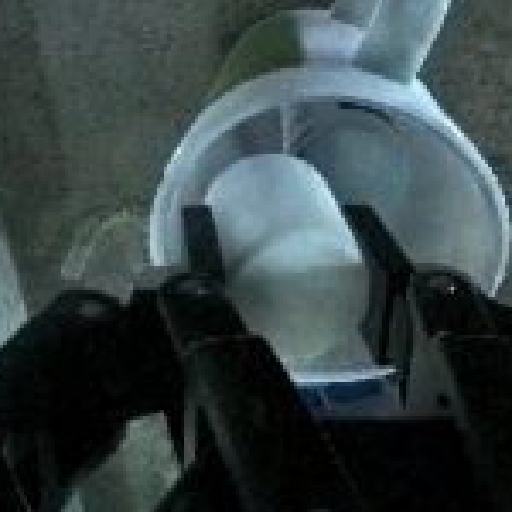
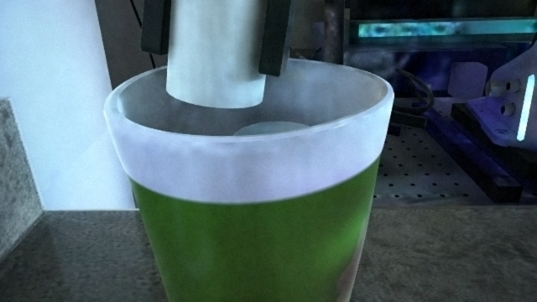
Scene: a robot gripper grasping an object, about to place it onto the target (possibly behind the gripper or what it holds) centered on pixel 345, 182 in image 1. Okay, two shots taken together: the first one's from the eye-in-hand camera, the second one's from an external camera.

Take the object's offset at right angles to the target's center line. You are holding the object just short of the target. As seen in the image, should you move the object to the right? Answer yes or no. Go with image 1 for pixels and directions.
Yes
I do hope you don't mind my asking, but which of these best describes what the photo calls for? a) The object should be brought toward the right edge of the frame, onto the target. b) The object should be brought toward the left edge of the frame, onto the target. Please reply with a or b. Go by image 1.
a
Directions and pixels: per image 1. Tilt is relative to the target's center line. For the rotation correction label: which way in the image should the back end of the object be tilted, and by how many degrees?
Left, 10°
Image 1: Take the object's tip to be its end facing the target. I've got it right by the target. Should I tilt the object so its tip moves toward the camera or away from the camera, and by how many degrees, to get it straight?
Tip toward the camera, 2°
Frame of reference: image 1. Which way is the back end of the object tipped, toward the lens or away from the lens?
Toward the lens
